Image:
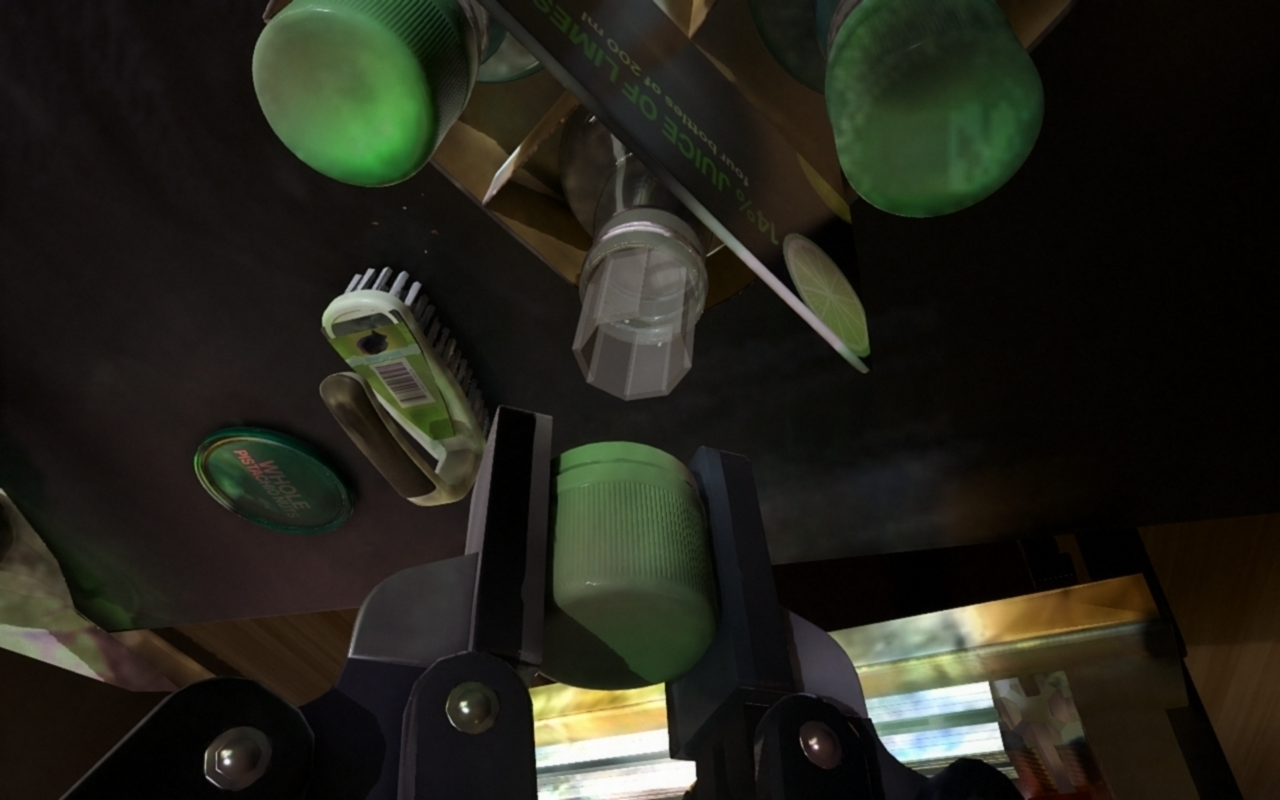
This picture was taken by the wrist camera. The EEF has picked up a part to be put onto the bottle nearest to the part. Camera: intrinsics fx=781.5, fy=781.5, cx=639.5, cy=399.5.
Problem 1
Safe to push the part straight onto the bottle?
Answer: Not yet. Swing the part's rear end 9° left and 3° away from the camera, pivoting on its leading end. Then push it straight on.
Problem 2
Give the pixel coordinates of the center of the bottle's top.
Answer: (631,358)
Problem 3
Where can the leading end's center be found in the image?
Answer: (612,501)
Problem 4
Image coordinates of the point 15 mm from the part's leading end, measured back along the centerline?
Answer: (616,590)
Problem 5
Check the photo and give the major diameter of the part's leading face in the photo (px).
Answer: 174 px
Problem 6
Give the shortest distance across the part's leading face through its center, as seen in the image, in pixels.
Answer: 113 px
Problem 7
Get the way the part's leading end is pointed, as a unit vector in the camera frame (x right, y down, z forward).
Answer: [-0.06, -0.67, 0.74]
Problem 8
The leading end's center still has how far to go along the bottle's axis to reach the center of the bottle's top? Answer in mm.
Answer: 31.3 mm
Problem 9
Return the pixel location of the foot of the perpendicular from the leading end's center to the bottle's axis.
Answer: (608,500)
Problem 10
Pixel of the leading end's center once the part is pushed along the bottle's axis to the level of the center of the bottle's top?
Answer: (634,358)
